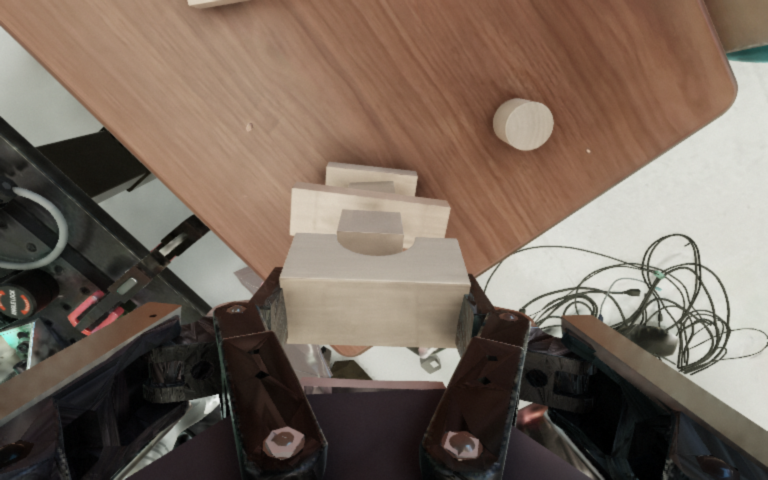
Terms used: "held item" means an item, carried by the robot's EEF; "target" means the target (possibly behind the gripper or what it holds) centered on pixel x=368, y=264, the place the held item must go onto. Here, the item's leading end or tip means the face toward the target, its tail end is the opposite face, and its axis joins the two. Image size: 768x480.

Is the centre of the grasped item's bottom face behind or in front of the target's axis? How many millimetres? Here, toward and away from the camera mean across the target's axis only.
in front, 8 mm

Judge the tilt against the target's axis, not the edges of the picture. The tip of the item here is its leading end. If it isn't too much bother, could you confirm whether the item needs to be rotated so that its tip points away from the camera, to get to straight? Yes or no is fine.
Yes

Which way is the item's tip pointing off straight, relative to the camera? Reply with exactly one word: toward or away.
toward

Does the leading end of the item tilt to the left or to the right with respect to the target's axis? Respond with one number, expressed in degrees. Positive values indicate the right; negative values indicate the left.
0

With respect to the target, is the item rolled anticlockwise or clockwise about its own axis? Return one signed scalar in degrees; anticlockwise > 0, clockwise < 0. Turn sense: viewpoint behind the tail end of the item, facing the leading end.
+1

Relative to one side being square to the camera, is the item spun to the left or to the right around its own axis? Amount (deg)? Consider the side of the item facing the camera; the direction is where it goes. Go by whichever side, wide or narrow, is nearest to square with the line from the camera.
right, 1 deg

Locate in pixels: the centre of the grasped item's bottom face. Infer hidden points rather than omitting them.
[375, 266]

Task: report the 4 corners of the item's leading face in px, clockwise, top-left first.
[294, 231], [457, 237], [447, 297], [299, 292]

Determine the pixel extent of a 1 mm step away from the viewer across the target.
2.0

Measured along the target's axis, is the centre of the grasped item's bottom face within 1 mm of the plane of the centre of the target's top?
no

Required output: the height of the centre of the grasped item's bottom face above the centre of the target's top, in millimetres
18 mm

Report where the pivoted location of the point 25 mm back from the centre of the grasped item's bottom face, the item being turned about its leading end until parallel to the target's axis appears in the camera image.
[374, 299]

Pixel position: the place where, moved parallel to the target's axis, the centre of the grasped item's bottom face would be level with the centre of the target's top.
[375, 247]
